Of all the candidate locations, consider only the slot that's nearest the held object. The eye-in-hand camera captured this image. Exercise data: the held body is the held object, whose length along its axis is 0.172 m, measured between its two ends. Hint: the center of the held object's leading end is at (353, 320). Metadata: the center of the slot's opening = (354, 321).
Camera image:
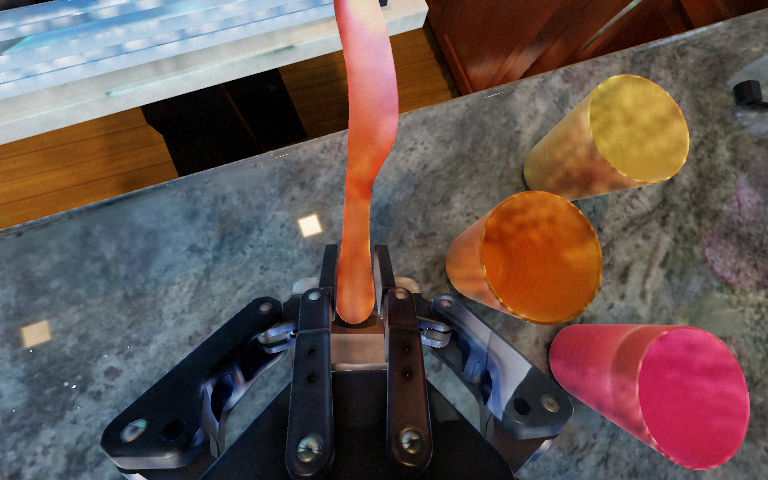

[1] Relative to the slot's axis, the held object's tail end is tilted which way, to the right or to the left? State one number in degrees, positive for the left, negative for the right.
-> +0.7
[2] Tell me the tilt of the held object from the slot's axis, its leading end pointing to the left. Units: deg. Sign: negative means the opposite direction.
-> -0.7
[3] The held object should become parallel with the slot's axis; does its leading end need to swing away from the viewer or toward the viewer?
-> Toward
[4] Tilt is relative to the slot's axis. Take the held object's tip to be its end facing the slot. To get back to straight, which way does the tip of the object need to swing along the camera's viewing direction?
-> Toward the camera
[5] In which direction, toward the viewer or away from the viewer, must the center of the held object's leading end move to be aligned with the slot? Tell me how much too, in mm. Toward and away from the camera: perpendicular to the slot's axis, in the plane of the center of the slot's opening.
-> 0.0 mm
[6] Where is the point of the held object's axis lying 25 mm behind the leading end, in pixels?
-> (355, 289)
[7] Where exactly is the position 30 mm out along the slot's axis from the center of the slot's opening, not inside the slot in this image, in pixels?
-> (357, 281)
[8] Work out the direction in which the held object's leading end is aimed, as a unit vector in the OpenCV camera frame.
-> [-0.09, 0.88, 0.46]
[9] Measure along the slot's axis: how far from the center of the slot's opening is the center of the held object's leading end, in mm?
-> 1.0 mm
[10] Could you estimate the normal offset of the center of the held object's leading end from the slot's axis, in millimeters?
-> 0.8
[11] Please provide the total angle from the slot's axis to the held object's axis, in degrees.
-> 4.6
